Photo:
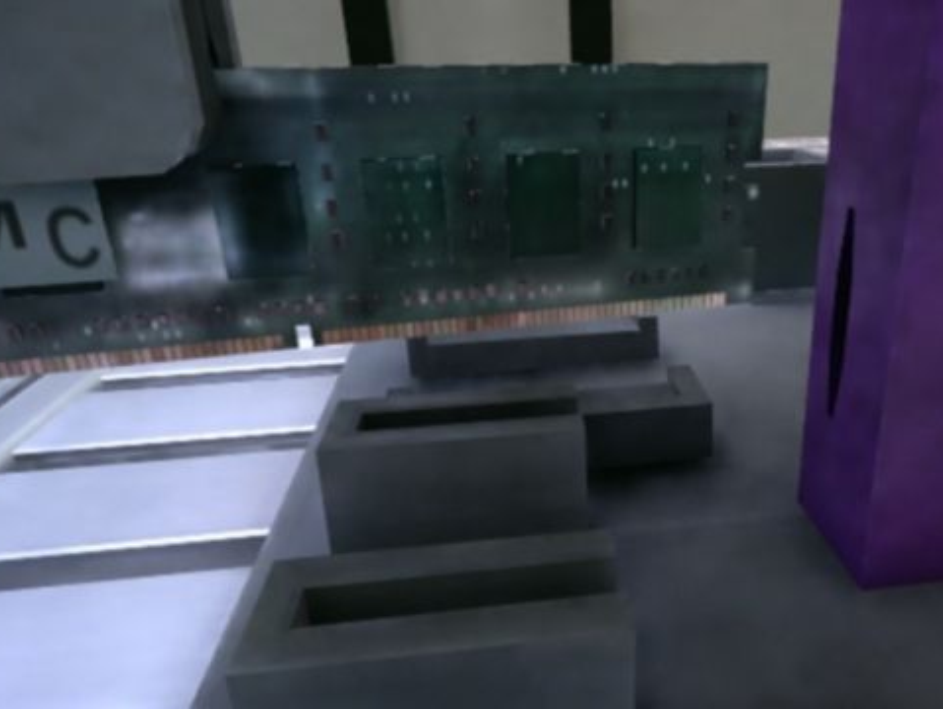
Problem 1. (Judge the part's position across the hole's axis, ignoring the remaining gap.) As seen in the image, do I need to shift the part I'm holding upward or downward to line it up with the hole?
downward
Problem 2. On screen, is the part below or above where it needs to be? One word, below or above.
above
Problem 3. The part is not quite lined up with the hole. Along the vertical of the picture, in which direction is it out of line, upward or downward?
Upward
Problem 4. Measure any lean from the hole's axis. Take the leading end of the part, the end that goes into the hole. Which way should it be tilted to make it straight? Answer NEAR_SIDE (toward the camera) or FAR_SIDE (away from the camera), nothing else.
NEAR_SIDE
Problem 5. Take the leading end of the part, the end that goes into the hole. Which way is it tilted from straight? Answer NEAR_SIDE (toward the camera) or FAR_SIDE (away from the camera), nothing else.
FAR_SIDE
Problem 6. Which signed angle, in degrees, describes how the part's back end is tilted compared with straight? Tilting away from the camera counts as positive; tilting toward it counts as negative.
-8°
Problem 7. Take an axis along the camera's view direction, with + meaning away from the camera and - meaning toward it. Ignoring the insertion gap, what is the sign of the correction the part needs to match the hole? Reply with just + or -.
+
